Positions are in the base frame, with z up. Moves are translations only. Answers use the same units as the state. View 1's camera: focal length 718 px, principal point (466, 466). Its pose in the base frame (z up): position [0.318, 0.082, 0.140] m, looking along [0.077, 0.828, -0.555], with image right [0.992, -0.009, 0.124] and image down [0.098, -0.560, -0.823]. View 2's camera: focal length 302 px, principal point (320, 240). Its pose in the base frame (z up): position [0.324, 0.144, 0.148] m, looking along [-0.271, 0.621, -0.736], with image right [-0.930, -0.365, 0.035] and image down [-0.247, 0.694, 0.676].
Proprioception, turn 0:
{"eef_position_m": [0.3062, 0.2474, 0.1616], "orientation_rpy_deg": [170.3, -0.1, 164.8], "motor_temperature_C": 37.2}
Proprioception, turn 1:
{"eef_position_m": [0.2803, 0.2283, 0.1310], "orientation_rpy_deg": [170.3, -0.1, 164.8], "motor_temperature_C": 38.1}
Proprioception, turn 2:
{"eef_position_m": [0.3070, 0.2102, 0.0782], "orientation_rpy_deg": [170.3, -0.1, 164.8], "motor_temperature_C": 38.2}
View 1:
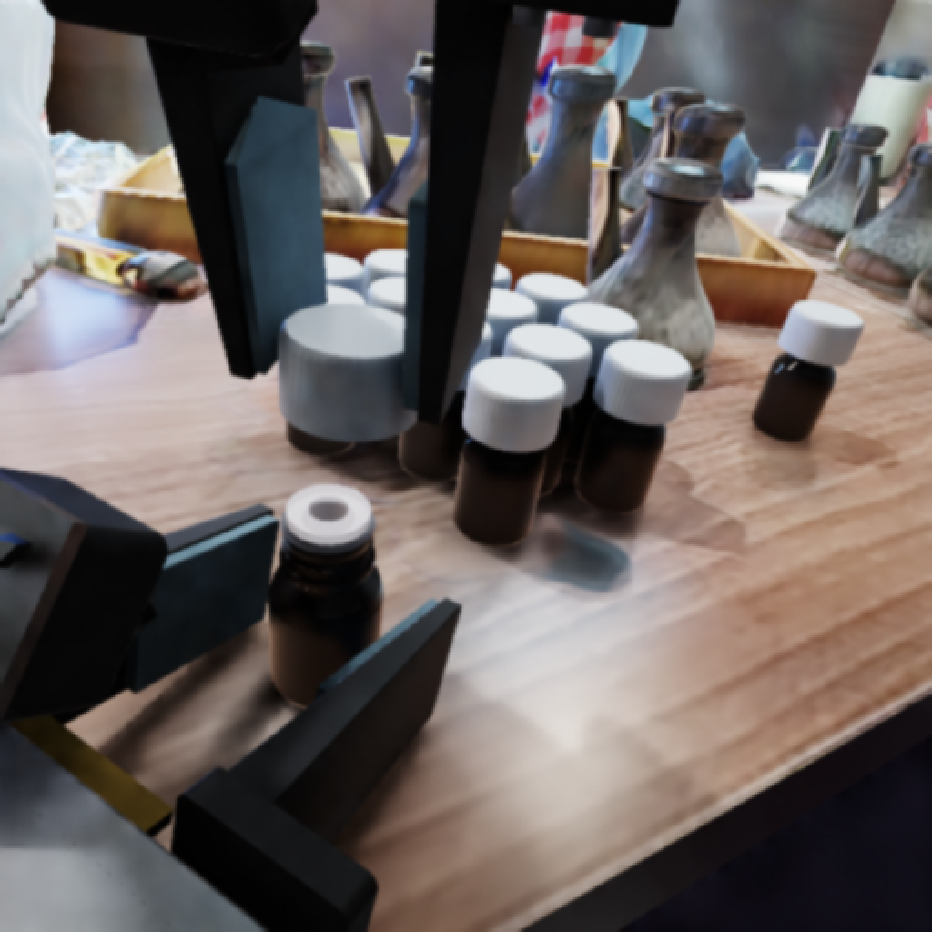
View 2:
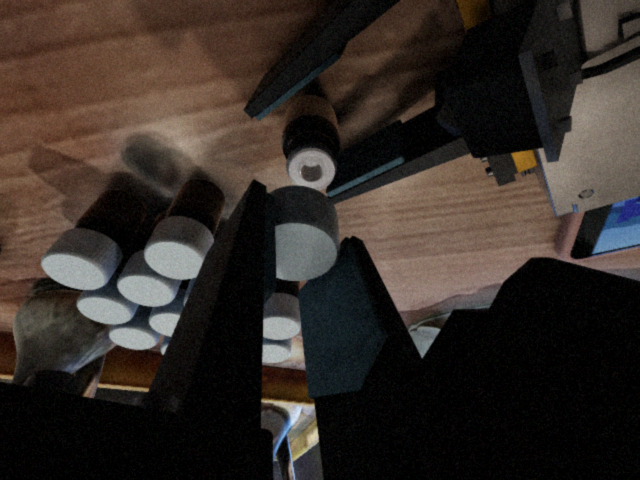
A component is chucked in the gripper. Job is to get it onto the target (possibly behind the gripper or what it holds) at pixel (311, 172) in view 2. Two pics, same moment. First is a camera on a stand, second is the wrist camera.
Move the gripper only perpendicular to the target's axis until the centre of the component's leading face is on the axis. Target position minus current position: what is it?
[-0.0027, -0.0079, 0.0000]

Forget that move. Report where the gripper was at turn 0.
[0.3062, 0.2474, 0.1616]

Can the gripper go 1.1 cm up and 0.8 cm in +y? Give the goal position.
[0.3070, 0.2182, 0.0892]
